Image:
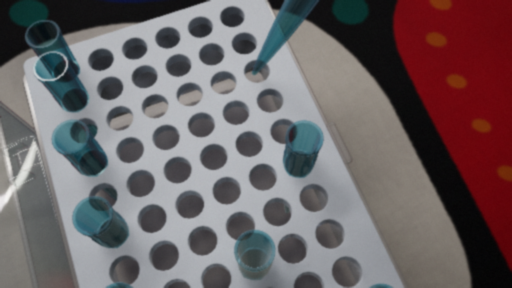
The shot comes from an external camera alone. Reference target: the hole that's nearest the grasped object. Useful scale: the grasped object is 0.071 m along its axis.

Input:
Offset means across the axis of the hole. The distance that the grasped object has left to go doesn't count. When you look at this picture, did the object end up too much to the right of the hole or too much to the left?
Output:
left
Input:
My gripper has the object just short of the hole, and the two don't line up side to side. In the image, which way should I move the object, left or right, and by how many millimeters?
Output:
Right, 0.9 mm
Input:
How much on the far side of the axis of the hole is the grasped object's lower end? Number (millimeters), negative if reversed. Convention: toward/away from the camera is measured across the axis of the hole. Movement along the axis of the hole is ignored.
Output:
-1.4
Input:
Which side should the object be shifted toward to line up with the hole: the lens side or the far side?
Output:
the far side
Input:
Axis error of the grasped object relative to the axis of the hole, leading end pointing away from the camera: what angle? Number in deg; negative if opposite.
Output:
+4.5
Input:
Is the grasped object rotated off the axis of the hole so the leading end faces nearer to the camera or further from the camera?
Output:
further
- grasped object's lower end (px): (253, 73)
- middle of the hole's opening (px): (257, 71)
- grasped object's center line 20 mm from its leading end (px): (275, 40)
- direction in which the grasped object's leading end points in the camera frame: [-0.28, 0.30, 0.91]
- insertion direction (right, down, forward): [0.00, 0.38, 0.93]
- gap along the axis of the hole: 1.3 mm
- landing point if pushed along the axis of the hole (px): (254, 75)
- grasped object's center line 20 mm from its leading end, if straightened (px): (253, 34)
